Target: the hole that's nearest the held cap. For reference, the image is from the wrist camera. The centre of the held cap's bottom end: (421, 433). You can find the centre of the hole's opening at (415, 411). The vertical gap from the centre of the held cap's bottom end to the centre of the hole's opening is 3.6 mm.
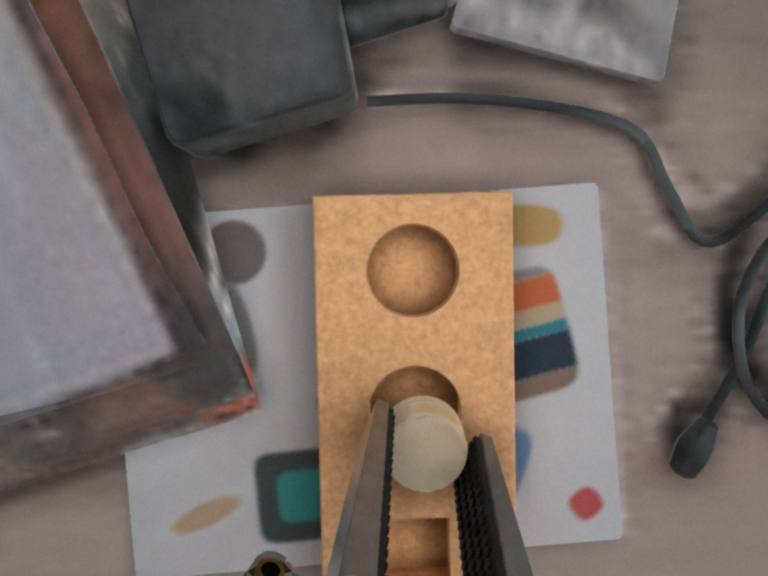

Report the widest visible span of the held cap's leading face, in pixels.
81 px

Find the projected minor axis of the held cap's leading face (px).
76 px

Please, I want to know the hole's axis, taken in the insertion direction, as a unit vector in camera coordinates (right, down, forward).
[0.01, -0.04, 1.00]

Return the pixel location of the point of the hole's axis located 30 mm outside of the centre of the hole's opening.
(418, 435)

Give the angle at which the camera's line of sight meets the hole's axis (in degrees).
15 deg

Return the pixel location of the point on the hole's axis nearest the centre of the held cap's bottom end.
(415, 414)

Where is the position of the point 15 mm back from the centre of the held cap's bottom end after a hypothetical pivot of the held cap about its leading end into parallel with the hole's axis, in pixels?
(423, 446)

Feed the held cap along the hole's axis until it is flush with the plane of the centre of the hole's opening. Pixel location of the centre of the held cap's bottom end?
(421, 430)

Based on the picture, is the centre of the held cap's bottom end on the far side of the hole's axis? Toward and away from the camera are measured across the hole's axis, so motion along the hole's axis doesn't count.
yes

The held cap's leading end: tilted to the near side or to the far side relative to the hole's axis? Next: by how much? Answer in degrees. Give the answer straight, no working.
near side, 8 deg

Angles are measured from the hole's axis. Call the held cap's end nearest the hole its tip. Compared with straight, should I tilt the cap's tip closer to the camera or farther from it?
Farther from the camera.

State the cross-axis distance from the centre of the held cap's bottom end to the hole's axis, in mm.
7.5 mm
